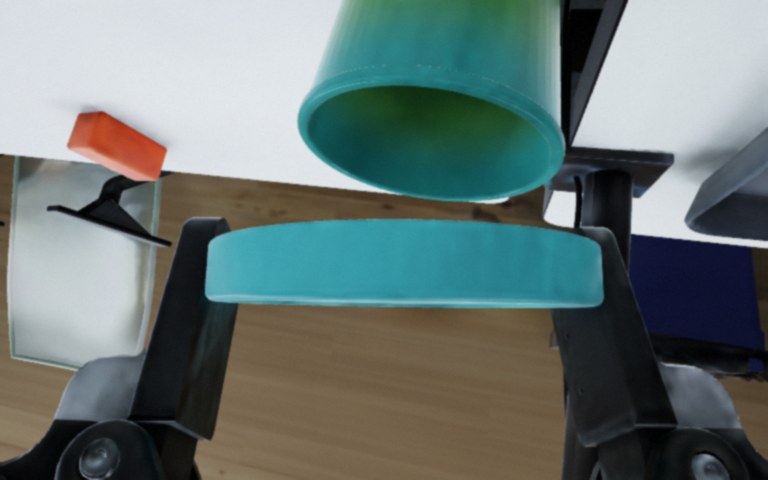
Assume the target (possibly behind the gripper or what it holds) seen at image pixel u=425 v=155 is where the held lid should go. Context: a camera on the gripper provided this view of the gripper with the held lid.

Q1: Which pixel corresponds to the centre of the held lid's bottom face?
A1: (401, 254)
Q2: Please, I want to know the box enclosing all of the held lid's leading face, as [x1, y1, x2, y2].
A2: [209, 218, 600, 270]
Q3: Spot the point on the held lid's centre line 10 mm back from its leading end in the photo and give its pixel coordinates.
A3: (400, 304)
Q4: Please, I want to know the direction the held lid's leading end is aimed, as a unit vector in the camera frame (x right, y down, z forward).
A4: [0.02, -0.99, 0.15]
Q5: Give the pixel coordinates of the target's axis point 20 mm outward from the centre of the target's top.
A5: (412, 230)
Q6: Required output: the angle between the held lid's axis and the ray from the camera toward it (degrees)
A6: 83°
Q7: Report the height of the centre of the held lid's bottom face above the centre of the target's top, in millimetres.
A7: 30.8 mm
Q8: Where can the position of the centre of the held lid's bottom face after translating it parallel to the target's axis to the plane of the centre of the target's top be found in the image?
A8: (425, 116)
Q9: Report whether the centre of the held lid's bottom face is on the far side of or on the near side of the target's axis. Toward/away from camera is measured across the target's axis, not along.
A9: near side
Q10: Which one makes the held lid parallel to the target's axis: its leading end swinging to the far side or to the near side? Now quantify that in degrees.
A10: far side, 5°
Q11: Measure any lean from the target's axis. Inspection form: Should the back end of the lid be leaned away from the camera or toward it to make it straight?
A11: The back end should be leaned 5° toward the camera.
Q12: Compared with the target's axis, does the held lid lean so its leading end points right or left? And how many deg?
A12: left, 9°
